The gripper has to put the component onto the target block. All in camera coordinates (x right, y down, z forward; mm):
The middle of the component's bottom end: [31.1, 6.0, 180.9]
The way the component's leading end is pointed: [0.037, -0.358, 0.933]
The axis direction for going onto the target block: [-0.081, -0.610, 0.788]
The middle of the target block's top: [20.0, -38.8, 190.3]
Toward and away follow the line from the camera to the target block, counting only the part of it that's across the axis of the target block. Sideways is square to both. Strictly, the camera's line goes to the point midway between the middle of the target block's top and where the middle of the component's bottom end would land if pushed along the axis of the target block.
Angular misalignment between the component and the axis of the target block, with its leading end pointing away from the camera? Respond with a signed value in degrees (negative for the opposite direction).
18

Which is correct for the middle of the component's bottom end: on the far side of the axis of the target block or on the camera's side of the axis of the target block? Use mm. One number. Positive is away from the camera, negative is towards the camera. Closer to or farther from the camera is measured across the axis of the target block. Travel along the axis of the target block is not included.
30.7

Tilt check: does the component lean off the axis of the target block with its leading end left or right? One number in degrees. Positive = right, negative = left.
0
